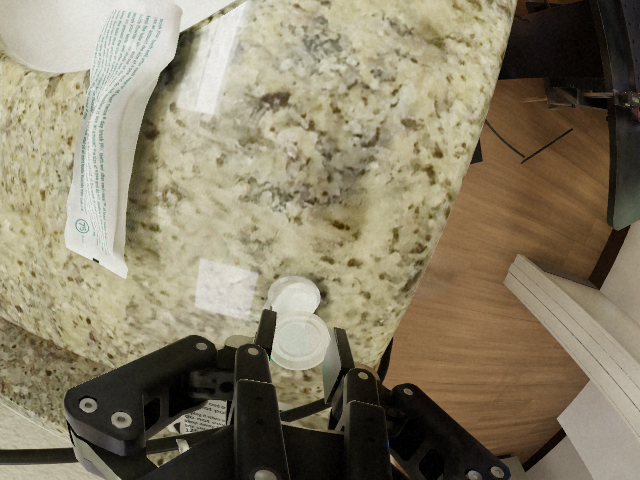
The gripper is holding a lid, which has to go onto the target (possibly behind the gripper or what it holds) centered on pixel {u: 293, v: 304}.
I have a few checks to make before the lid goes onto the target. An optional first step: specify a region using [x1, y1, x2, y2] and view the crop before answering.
[220, 260, 370, 410]
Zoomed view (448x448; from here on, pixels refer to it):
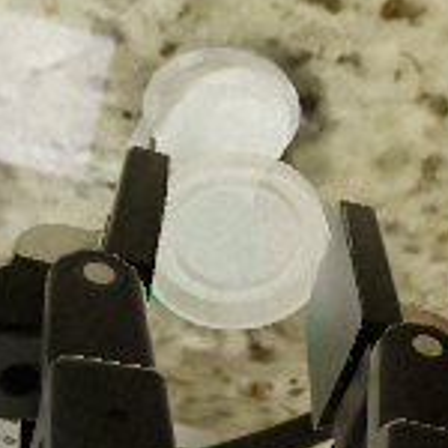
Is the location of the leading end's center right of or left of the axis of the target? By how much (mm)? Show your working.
Leading end at (234, 230), target at (220, 132)
Gap along the axis ≈ 31.2 mm
Pushed straight on, it lands at (235, 129)
Its miss has a component of 14.2 px right
Scale that way ≈ 5.03 px/mm
Offset = 14.2 / 5.03 = 2.8 mm
=> 2.8 mm right
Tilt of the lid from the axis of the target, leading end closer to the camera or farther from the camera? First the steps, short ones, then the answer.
Leading end at (234, 230)
10 mm back along its center line: (235, 262)
If it were straight, that would be at (234, 270)
The difference has a component of 7.4 px closer to the camera
At about 4.43 px/mm, that's 7.4 / 4.43 = 1.7 mm
Its rear end leans asin(1.7 / 10) = 10° that way, so its leading end points farther from the camera
=> Farther
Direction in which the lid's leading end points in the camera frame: [-0.07, -0.23, 0.97]
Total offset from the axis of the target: 3.0 mm
